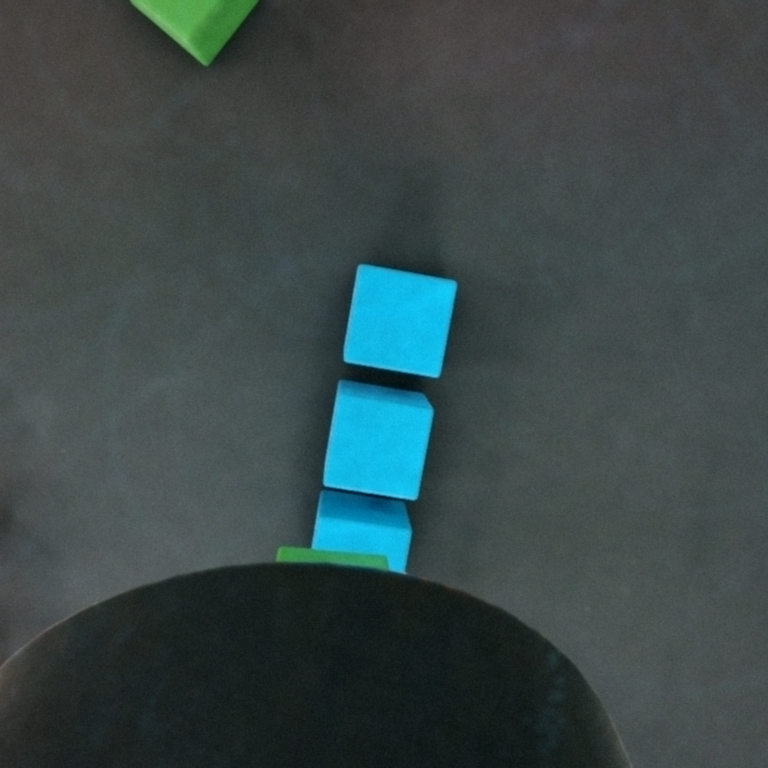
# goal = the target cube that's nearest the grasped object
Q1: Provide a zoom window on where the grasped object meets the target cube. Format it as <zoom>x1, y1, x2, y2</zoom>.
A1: <zoom>190, 420, 470, 700</zoom>
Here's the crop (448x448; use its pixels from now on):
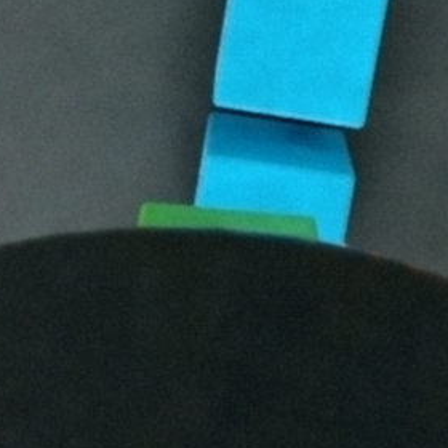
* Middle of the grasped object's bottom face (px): [221, 290]
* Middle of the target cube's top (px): [268, 236]
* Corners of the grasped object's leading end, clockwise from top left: [142, 200], [316, 214], [298, 377], [127, 365]
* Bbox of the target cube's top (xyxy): [181, 152, 356, 317]
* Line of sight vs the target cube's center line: 22°
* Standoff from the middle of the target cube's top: 31 mm
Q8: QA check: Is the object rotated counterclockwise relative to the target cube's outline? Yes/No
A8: Yes
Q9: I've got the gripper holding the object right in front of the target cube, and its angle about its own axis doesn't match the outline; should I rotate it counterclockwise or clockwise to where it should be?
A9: Rotate it 4° clockwise.
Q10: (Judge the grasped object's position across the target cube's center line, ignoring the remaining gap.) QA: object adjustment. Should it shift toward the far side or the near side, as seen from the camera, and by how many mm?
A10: Far side, 3 mm
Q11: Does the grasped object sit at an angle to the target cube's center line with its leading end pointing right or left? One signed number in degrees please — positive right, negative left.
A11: 0
